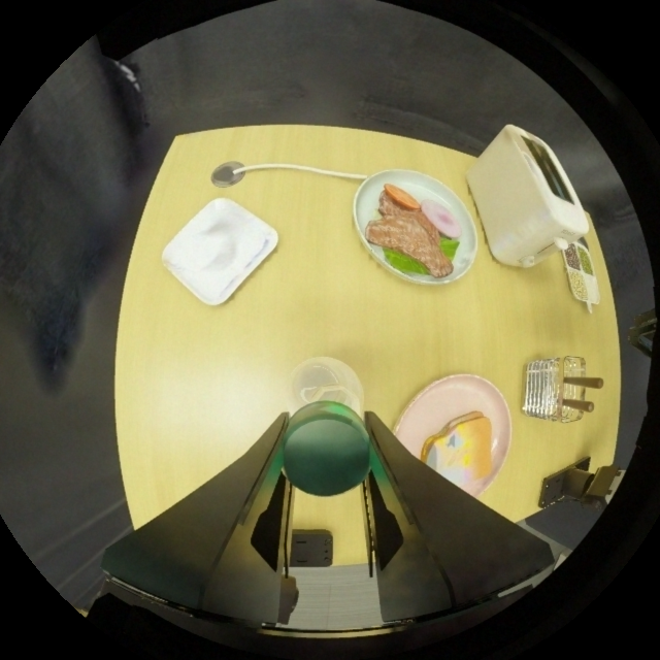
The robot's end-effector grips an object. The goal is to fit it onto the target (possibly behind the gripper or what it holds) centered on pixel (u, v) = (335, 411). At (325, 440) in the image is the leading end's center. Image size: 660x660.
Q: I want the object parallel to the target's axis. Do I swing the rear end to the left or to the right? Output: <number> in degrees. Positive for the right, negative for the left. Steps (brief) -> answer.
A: Leading end at (325, 440)
10 mm back along its center line: (326, 450)
If it were straight, that would be at (327, 448)
The difference has a component of 1.9 px to the left
At about 2.94 px/mm, that's 1.9 / 2.94 = 0.6 mm
Its rear end leans asin(0.6 / 10) = 3° that way, so its leading end points to the right
Final answer: 3
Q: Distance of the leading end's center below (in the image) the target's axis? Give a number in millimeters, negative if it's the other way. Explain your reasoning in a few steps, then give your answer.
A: Leading end at (325, 440), target at (335, 411)
Gap along the axis ≈ 26.5 mm
Pushed straight on, it lands at (321, 426)
Its miss has a component of 14.8 px toward the bottom of the picture
Scale that way ≈ 2.03 px/mm
Offset = 14.8 / 2.03 = 7.3 mm
Final answer: 7.3
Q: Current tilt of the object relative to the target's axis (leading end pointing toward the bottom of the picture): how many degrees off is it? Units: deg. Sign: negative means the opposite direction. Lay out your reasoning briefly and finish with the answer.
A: Leading end at (325, 440)
10 mm back along its center line: (326, 450)
If it were straight, that would be at (327, 448)
The difference has a component of 2.0 px toward the bottom of the picture
At about 2.72 px/mm, that's 2.0 / 2.72 = 0.7 mm
Its rear end leans asin(0.7 / 10) = 4° that way, so its leading end points toward the top of the picture
Final answer: -4
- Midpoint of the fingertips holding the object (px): (325, 425)
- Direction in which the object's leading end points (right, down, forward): [-0.03, 0.08, 1.00]
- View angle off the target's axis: 11°
